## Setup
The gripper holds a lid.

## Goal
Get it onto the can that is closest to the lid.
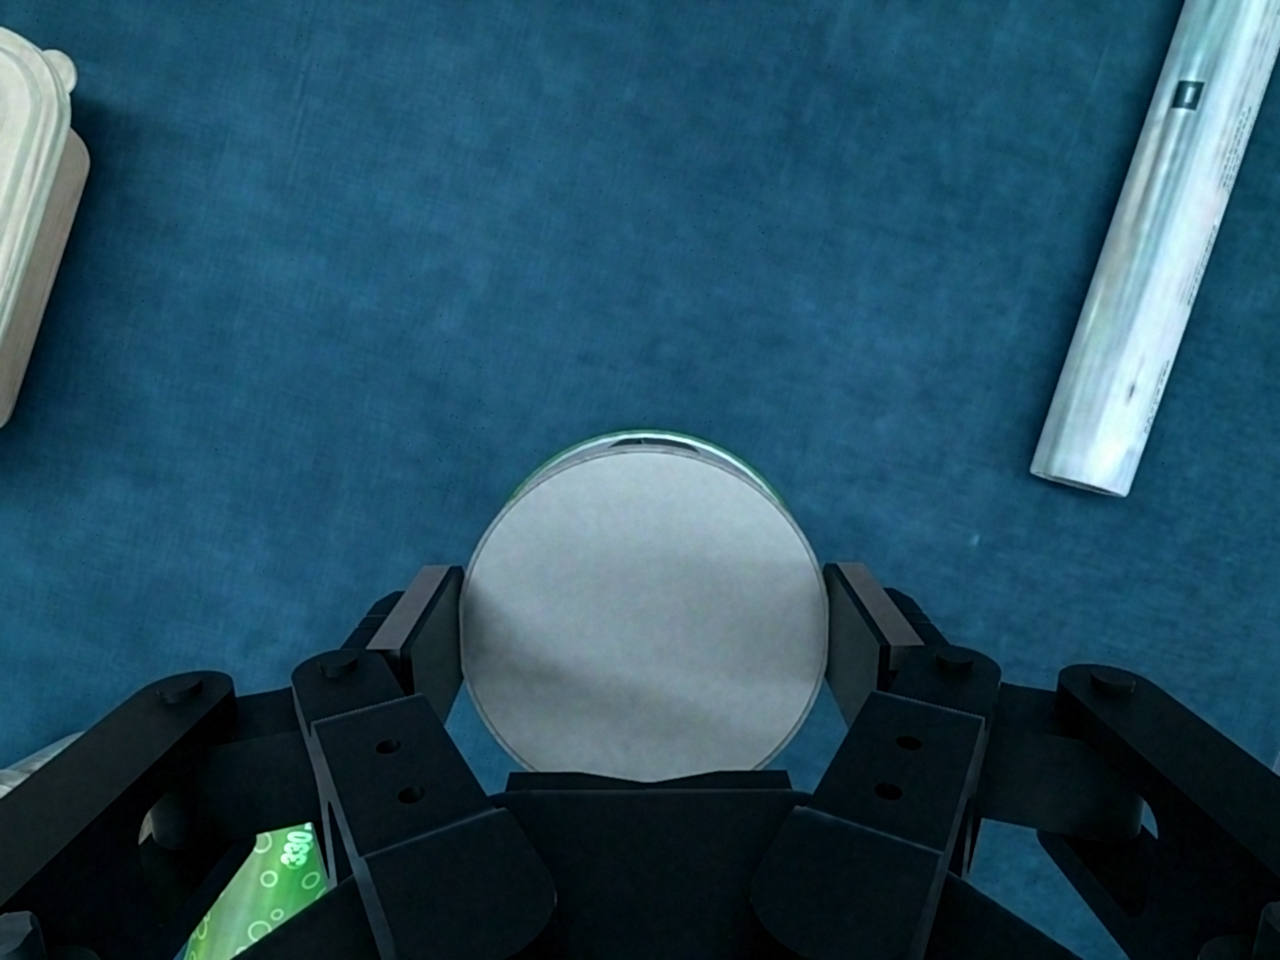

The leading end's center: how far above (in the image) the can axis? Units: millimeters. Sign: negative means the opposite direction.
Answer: -4
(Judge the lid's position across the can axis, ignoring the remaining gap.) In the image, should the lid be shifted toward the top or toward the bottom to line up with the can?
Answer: Toward the top
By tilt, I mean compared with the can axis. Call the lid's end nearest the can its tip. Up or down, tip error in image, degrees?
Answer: Up 4°
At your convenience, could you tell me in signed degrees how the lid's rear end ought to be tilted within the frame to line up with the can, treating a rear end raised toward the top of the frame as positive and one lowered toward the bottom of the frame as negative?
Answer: +4°
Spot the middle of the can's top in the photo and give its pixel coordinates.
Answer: (644, 598)
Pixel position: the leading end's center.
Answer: (643, 622)
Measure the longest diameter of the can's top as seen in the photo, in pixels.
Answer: 339
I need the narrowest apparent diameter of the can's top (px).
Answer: 331
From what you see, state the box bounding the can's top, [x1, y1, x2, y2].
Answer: [476, 429, 814, 763]
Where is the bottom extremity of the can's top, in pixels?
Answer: (644, 763)
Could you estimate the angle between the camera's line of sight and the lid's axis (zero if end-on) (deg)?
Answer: 17
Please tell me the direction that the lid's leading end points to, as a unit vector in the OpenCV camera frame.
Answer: [0.00, -0.12, 0.99]
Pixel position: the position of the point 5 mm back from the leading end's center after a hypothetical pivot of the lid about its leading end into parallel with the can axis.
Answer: (643, 629)
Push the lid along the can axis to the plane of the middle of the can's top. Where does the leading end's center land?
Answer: (644, 616)
